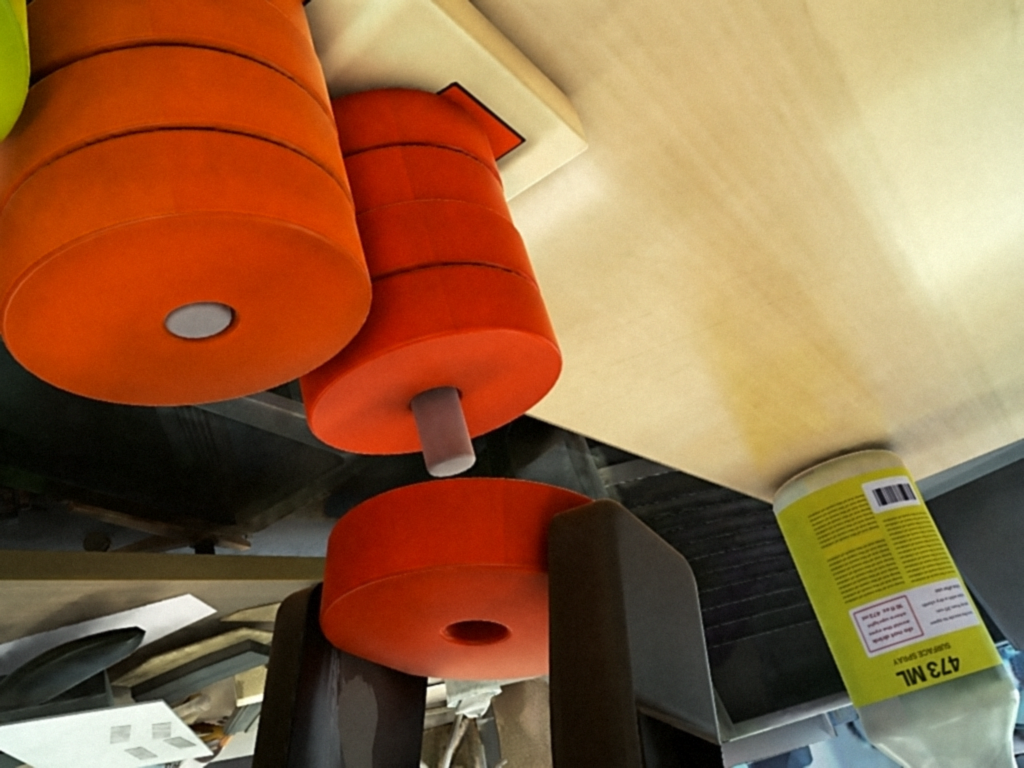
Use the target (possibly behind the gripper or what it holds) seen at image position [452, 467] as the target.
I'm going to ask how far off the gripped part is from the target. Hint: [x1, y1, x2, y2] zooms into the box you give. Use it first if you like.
[220, 278, 710, 768]
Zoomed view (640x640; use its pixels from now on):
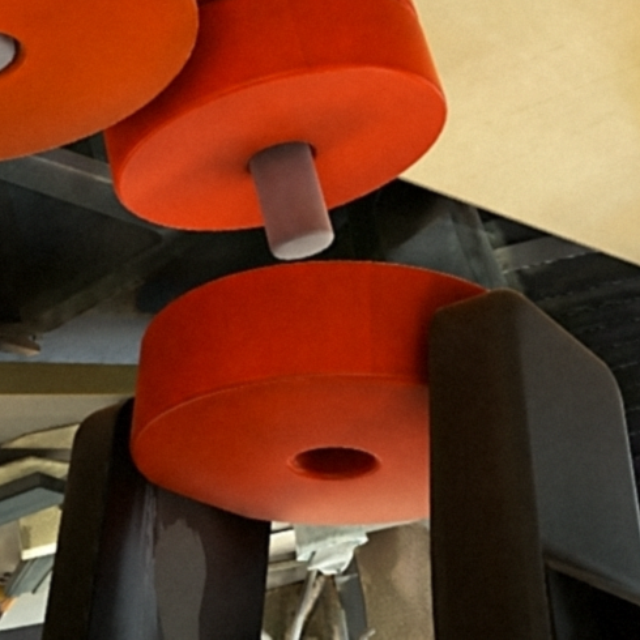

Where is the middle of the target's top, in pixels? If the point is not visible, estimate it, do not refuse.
(303, 247)

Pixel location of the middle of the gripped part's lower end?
(341, 355)

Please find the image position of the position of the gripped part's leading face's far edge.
(352, 430)

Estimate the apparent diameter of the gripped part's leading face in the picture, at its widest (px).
396

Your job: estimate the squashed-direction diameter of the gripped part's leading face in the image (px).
173

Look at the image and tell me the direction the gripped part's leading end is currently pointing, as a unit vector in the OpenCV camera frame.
[-0.01, -0.82, 0.58]

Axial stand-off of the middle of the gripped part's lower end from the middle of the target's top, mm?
14.6 mm

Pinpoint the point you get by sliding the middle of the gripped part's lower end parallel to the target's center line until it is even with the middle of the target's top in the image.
(303, 216)

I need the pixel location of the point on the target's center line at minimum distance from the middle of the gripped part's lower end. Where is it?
(337, 379)

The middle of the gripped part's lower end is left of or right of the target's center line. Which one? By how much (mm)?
0.9 mm right

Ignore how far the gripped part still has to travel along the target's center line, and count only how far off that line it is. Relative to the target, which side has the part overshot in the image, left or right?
Right

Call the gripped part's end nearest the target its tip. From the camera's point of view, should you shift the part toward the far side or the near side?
The far side

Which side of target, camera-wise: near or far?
Near.

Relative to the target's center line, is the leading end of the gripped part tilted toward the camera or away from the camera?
away

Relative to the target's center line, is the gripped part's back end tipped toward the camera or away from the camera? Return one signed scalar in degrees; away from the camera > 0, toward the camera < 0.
-10.9
